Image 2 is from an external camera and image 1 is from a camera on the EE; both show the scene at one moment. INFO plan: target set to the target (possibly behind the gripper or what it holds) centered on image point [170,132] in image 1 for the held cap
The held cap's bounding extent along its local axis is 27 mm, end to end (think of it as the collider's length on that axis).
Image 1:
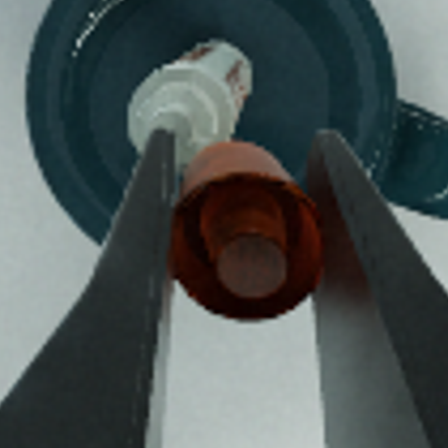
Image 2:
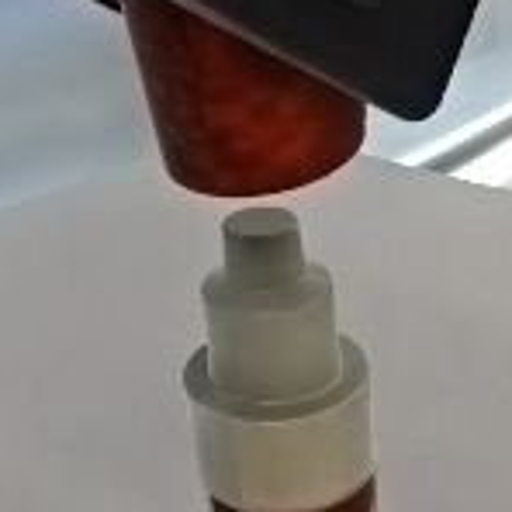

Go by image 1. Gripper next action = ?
Swing the held cap's tail end 9° toward the top of the picture, pivoting on its leading end. Shift the held cap 9.4 mm left and 6.6 mm toward the top of the picture. Then slide it straight on.
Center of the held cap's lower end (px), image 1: (235, 192)
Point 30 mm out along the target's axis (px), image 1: (155, 165)
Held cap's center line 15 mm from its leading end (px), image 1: (236, 232)
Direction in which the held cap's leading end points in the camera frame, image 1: [0.04, -0.34, 0.94]
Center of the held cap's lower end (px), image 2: (265, 146)
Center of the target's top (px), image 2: (260, 220)
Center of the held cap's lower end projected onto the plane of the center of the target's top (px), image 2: (274, 282)
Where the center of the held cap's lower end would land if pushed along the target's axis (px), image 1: (234, 178)
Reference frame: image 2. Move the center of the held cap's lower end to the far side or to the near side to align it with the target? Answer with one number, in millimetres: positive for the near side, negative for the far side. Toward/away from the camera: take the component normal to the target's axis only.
-11.5
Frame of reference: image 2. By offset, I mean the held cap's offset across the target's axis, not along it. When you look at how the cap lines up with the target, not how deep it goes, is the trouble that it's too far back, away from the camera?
No
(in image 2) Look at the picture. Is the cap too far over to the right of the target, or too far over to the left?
right
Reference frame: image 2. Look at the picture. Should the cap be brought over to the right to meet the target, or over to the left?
left
